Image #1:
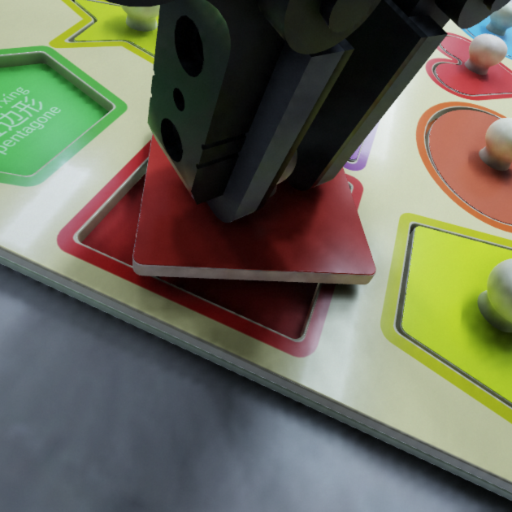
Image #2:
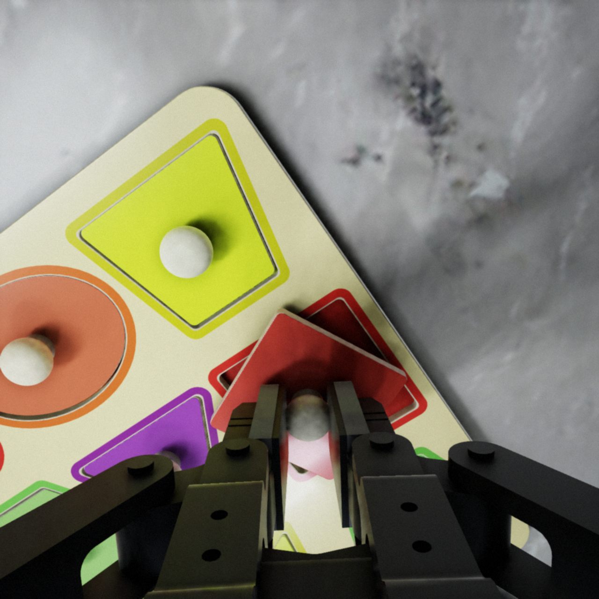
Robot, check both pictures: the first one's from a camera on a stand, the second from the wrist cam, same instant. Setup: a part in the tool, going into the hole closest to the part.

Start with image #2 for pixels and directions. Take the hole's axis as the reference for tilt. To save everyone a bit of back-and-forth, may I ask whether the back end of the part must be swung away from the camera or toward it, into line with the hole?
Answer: Toward

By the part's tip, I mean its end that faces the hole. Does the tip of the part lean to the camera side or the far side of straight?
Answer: It leans to the camera side, by 2°.

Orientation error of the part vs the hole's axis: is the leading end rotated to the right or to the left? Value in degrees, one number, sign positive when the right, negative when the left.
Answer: 1

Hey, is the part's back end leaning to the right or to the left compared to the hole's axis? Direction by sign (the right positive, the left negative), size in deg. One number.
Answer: -1

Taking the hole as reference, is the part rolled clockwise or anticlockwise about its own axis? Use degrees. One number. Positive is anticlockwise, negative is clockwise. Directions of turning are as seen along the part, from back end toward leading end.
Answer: 25

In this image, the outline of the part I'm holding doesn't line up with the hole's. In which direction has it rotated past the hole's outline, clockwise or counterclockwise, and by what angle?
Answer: Counterclockwise, 25°.
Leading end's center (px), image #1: [251, 194]
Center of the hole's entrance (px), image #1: [234, 207]
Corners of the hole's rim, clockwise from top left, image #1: [188, 115], [353, 184], [301, 343], [71, 239]
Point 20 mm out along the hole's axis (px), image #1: [252, 130]
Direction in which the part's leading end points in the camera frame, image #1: [-0.21, 0.66, 0.72]
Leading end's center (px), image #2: [306, 396]
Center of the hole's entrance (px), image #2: [319, 392]
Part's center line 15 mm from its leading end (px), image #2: [308, 427]
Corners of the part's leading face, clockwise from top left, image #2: [279, 305], [407, 372], [330, 474], [209, 418]
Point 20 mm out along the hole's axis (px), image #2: [324, 431]
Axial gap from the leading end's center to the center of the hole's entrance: 2.2 mm
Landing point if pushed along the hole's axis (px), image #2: [306, 392]
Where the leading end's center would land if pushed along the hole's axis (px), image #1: [249, 201]

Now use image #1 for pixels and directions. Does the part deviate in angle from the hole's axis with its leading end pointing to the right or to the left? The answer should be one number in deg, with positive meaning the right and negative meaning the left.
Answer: 1
